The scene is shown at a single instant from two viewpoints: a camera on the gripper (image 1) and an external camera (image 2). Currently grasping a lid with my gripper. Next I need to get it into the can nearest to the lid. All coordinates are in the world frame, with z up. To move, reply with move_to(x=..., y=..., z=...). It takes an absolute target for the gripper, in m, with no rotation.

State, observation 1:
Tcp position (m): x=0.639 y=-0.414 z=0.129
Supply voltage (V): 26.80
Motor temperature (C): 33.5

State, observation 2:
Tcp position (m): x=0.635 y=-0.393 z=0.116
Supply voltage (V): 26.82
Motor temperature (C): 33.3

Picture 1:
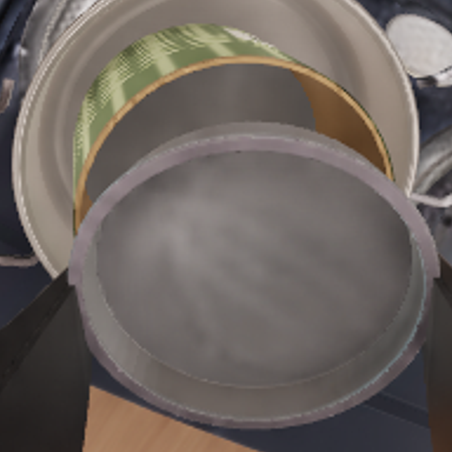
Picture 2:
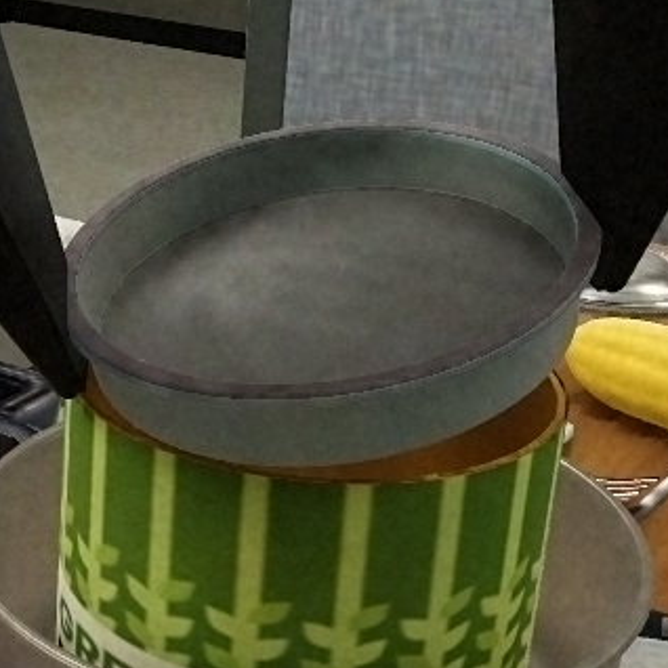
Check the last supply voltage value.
26.82 V
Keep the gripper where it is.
move_to(x=0.635, y=-0.393, z=0.116)
